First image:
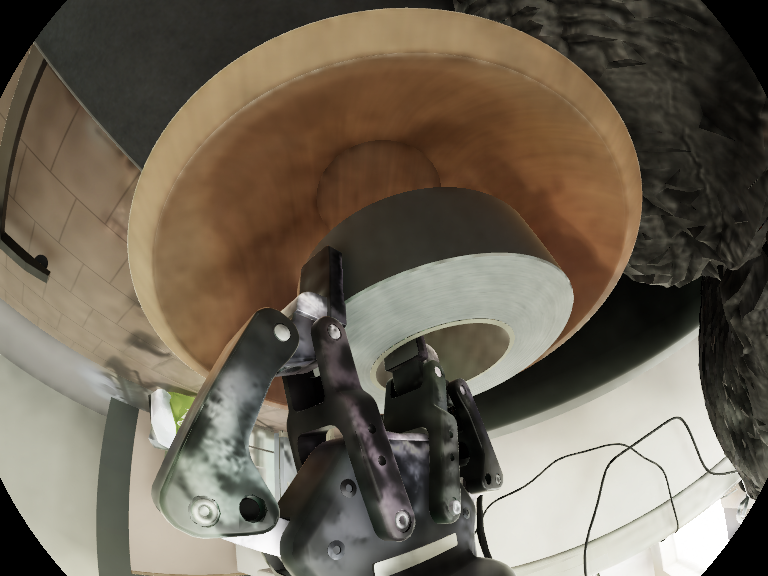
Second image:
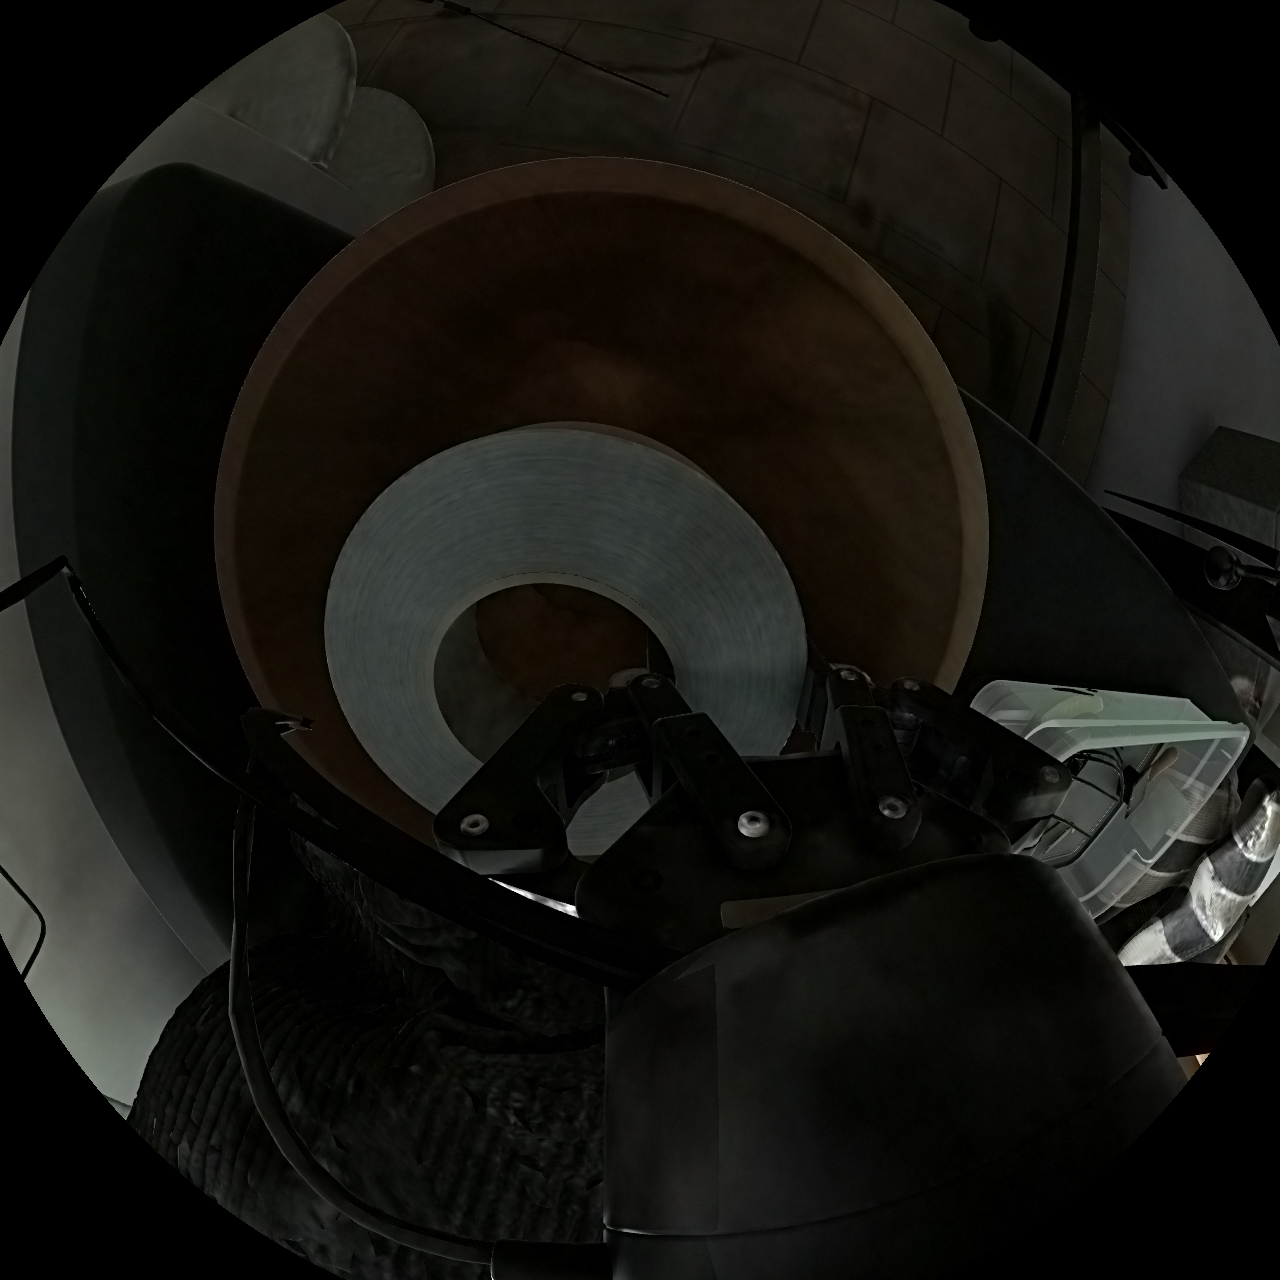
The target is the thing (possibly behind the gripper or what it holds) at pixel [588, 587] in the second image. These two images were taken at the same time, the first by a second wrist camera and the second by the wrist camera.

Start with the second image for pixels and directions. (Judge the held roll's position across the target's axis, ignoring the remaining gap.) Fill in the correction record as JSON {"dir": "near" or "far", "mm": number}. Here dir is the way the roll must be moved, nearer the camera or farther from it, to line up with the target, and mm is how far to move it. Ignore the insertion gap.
{"dir": "near", "mm": 11.7}

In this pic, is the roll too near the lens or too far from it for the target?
Too far

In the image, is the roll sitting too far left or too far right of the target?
Left

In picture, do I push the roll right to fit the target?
Yes

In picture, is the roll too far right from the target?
No

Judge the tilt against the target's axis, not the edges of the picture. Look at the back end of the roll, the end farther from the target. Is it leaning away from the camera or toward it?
Away

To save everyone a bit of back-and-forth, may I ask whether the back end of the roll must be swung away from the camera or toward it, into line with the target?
Toward
